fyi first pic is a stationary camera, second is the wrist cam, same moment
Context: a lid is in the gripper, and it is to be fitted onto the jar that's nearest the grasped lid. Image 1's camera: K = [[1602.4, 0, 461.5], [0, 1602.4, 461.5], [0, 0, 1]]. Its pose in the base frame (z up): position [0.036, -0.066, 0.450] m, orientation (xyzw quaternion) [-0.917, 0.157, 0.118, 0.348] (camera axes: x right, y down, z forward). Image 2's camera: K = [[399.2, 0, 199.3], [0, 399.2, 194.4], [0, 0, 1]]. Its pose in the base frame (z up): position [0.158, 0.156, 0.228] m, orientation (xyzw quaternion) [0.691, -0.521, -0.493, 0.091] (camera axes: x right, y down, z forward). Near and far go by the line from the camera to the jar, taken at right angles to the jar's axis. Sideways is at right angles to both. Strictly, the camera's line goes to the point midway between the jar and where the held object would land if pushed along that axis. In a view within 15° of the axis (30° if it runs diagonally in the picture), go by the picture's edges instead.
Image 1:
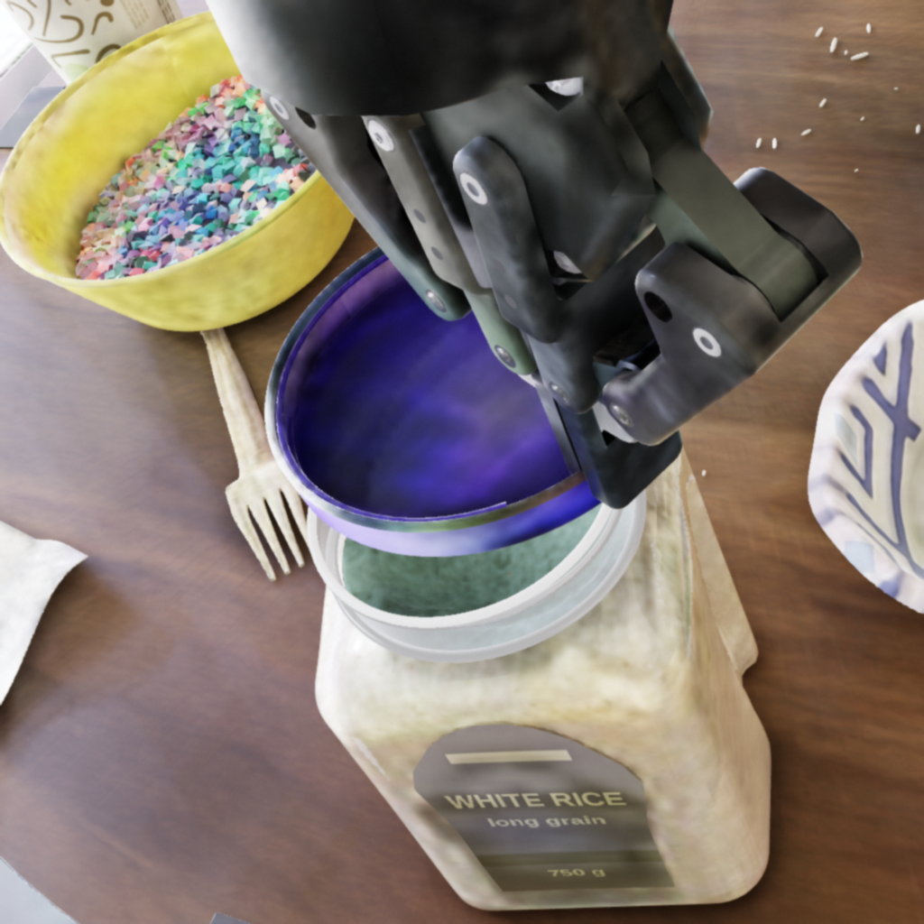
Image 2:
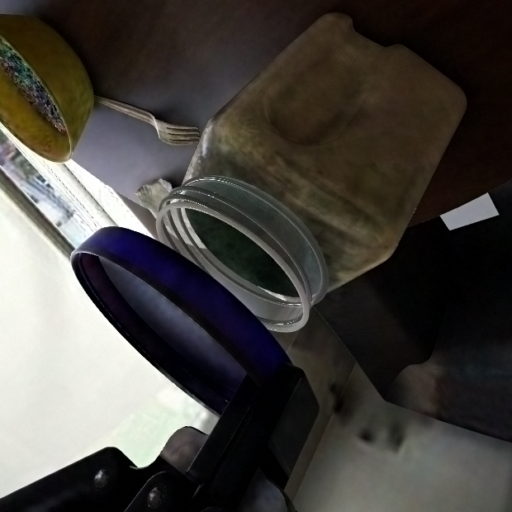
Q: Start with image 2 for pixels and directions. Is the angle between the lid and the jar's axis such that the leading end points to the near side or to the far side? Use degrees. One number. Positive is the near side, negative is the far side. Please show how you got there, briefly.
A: If it were straight, the lid would be seen about 74° from end-on
It's seen about 74° from end-on
Its rear end leans 74 - 74 = 0°
Final answer: 0

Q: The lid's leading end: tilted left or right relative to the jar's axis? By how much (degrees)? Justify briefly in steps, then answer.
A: Leading end at [189, 320]
10 mm back along its center line: [172, 341]
If it were straight, that would be at [173, 341]
The difference has a component of 0.5 px left
At about 2.71 px/mm, that's 0.5 / 2.71 = 0.2 mm
Its rear end leans asin(0.2 / 10) = 1° that way, so its leading end points right
Final answer: 1° right

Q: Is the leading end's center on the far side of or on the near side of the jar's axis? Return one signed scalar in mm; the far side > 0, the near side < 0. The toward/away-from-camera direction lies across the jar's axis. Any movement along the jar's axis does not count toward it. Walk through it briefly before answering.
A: Image 2: leading end at [189, 320], jar at [224, 272]
Image 1: leading end at [487, 386], jar at [458, 483]
Let g be the gap along the axis, d the offset away from image 2's camera, and s the offset to the right in image 2
s ≈ 0.3 mm
In image 2 it looks 22.9 mm out along the axis: 0.92 g + 0.4 d = 22.9
In image 1 it looks 16.8 mm across the axis (right is positive): -0.9 d - 0.43 s = 16.8
Solving: g = 33.1 mm, d = -18.8 mm
Final answer: -18.8

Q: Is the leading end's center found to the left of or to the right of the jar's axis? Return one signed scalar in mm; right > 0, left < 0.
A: 0.3
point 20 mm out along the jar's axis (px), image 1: [432, 434]
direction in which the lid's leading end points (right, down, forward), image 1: [0.32, 0.62, 0.72]
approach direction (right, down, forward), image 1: [0.33, 0.60, 0.73]
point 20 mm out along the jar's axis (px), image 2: [199, 305]
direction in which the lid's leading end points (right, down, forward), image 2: [0.60, -0.63, 0.50]
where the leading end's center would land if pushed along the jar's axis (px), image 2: [235, 258]
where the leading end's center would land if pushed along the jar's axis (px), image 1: [529, 471]
